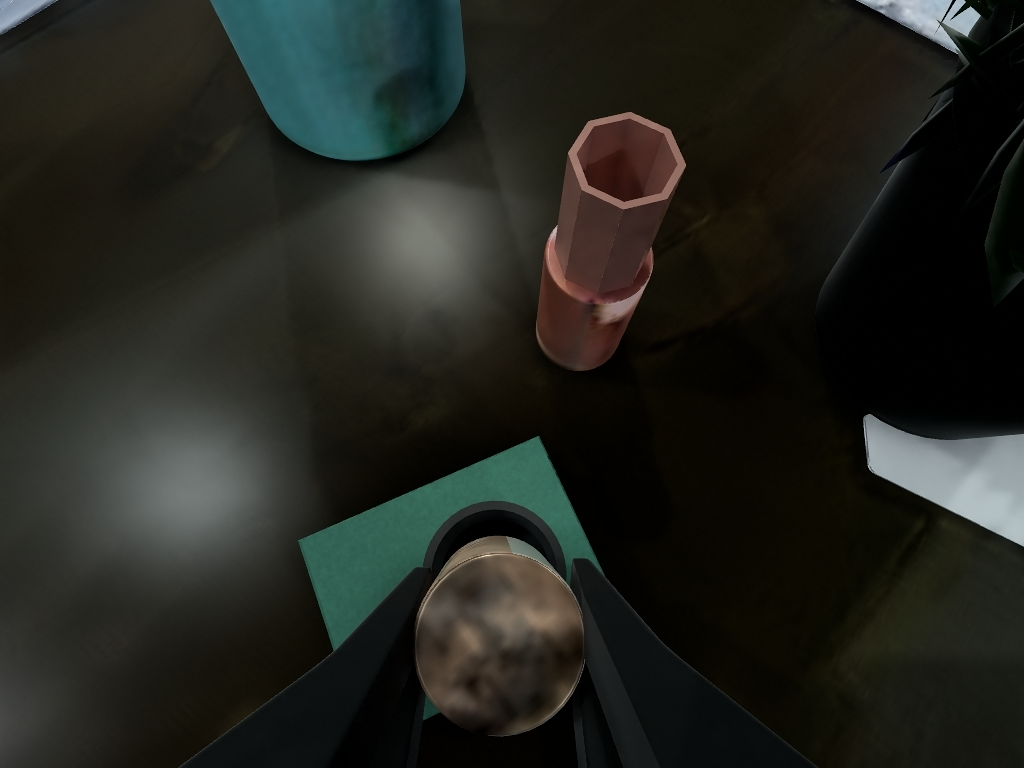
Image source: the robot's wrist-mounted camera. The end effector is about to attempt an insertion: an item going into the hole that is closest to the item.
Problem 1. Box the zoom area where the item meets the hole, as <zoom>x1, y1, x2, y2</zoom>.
<zoom>370, 440, 660, 730</zoom>
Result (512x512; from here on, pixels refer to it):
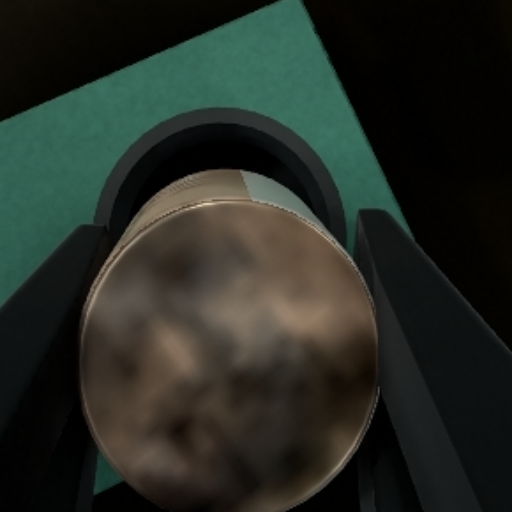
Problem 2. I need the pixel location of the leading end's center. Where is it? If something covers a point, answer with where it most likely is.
(224,282)
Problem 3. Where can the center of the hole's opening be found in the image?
(219,235)
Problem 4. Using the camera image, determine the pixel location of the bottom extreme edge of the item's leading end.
(223,402)
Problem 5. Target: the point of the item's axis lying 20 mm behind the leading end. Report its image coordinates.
(227,318)
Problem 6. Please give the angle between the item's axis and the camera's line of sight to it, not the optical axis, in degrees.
9.4
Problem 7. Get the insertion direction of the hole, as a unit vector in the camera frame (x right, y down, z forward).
[-0.01, 0.32, 0.95]
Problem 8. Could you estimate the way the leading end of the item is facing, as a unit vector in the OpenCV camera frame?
[-0.04, 0.18, 0.98]
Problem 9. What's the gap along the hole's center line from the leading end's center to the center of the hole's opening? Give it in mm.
Can't tell exactly from nearly end-on: about 0 to 15 mm. A look from the side would settle it.
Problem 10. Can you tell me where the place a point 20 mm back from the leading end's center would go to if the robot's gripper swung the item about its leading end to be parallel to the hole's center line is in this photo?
(221,288)
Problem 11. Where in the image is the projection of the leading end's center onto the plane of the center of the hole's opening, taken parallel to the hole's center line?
(225,282)
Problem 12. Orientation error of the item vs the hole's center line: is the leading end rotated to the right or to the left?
Left
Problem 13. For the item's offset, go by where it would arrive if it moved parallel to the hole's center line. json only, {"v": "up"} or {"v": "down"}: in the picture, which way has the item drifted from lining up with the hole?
{"v": "down"}
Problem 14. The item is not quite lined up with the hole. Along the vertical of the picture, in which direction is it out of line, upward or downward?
Downward
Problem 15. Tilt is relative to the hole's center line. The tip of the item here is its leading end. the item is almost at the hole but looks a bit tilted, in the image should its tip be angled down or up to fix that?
its tip should be angled down.
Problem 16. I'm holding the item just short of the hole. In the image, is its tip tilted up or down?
Up
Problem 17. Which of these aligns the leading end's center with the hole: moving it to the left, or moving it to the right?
Left
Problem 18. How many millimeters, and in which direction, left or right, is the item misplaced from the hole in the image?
1 mm, right
